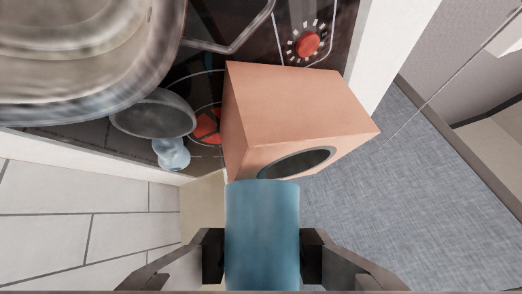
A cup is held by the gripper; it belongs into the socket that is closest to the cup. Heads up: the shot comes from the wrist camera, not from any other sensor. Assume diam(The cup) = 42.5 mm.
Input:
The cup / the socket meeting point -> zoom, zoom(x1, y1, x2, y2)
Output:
zoom(100, 34, 360, 294)
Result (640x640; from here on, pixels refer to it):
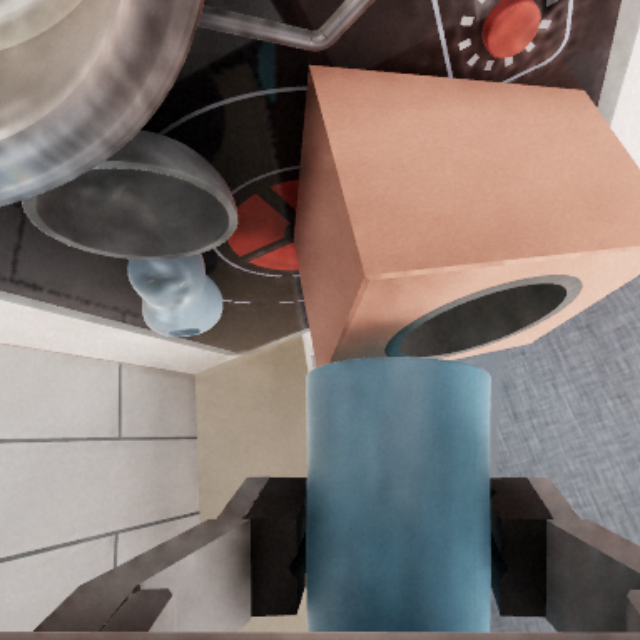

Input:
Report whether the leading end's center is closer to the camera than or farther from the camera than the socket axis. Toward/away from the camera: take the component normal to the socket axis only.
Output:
closer

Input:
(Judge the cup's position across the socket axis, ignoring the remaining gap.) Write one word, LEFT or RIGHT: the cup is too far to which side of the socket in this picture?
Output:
LEFT
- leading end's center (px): (398, 378)
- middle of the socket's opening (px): (481, 325)
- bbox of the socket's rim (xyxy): [399, 283, 566, 356]
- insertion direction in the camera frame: [-0.26, -0.87, 0.42]
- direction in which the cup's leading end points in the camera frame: [0.00, -0.90, 0.43]
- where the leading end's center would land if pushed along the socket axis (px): (389, 348)
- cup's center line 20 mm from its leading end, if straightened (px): (423, 470)
